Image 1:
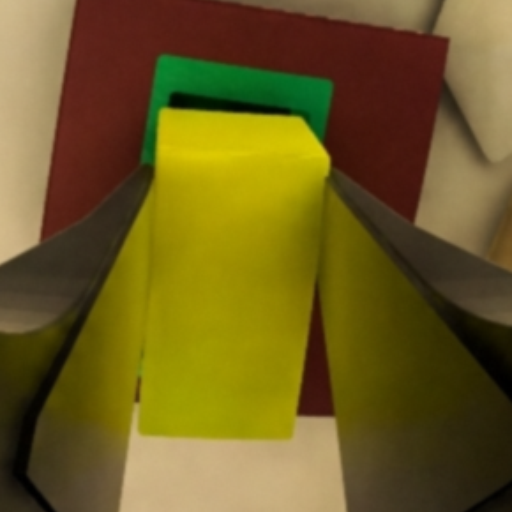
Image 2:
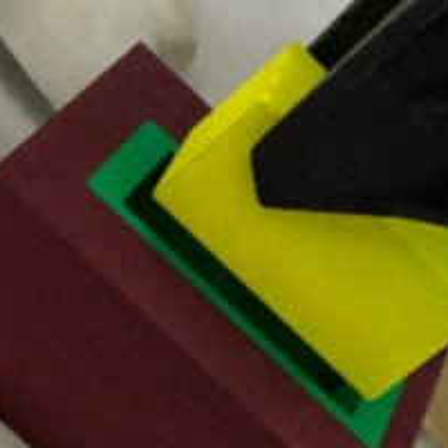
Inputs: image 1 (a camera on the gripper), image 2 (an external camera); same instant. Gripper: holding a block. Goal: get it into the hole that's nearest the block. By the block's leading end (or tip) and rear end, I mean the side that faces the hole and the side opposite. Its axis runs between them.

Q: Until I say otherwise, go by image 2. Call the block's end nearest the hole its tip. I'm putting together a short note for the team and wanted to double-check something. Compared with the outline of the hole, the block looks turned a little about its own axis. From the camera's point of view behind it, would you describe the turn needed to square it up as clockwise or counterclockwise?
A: Clockwise
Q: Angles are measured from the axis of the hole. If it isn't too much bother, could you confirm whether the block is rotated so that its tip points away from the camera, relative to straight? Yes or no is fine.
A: Yes
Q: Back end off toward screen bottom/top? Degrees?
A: Toward screen bottom, 4°
